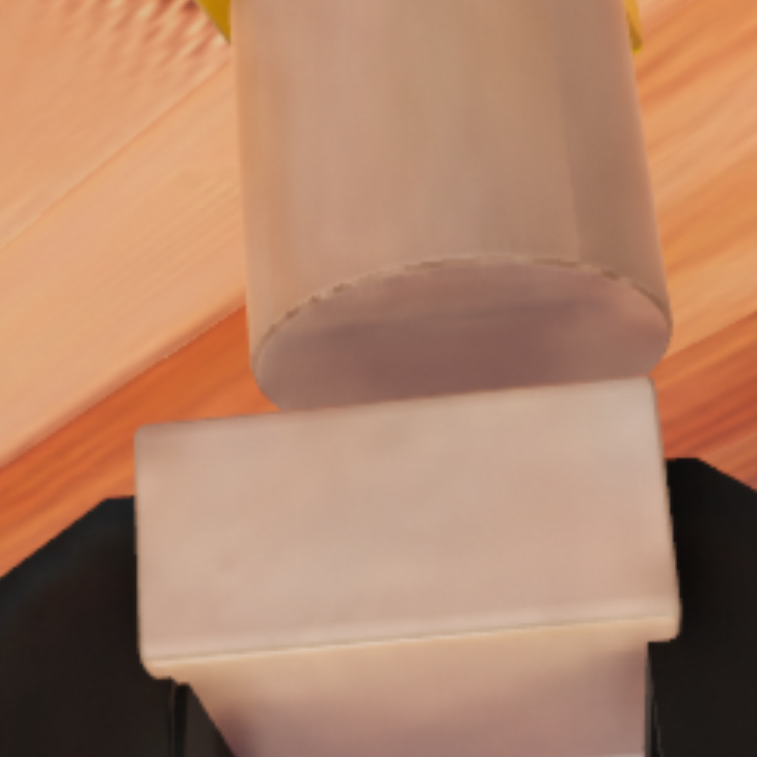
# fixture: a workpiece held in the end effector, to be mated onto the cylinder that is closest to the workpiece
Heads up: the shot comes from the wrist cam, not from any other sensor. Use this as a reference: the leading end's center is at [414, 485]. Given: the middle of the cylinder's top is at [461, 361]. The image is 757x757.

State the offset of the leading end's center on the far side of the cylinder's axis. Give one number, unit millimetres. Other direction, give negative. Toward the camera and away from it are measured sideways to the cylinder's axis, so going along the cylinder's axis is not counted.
-9.0

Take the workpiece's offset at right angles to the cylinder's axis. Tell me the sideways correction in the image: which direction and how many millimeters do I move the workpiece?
Right, 3.9 mm

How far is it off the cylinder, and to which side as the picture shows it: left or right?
3.9 mm to the left
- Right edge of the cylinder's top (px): [675, 340]
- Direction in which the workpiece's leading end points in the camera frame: [-0.05, -0.91, 0.42]
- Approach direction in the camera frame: [-0.07, -0.90, 0.43]
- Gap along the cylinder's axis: 12.4 mm
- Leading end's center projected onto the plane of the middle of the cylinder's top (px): [397, 308]
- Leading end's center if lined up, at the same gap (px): [479, 530]
